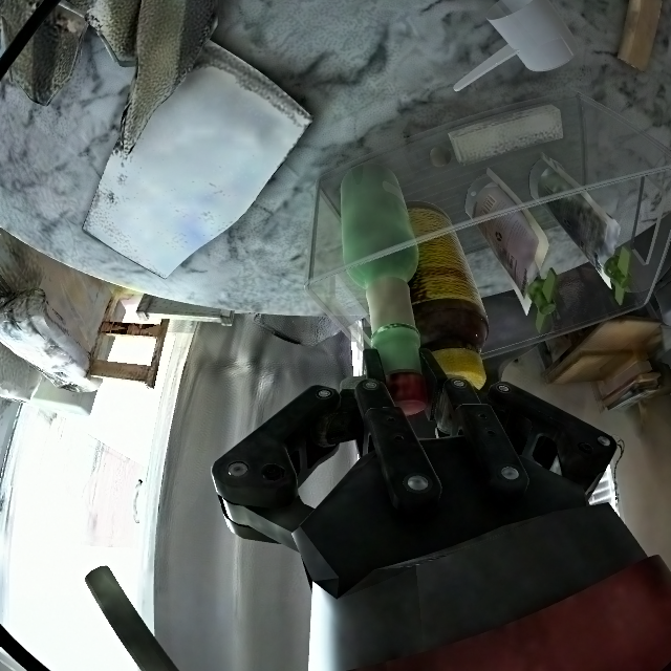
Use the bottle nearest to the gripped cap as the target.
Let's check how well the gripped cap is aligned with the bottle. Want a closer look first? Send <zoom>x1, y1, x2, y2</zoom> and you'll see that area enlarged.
<zoom>350, 320, 460, 430</zoom>
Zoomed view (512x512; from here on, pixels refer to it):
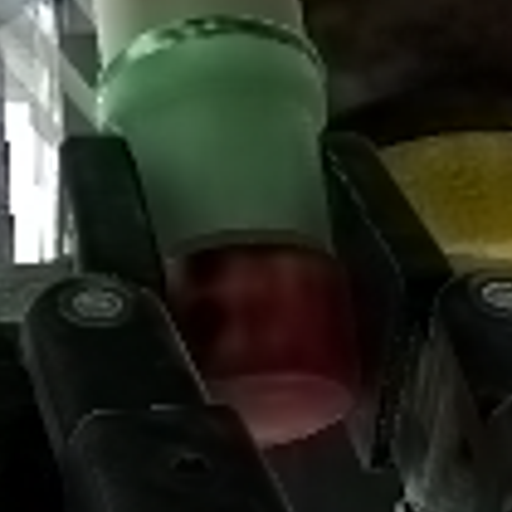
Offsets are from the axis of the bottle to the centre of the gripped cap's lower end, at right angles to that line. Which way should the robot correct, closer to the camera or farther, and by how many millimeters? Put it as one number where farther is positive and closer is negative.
+2.4 mm
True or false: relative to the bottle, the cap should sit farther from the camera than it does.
True
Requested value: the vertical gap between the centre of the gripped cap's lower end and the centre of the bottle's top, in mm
2.9 mm
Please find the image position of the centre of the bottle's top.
(234, 278)
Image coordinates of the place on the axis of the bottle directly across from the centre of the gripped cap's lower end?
(237, 303)
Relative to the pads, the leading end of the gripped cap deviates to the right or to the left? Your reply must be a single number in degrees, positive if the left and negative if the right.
+1
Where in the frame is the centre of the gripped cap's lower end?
(234, 293)
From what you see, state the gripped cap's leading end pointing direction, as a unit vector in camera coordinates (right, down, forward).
[-0.02, -0.83, 0.56]
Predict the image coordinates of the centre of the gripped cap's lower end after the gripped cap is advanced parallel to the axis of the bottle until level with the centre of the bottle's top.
(231, 268)
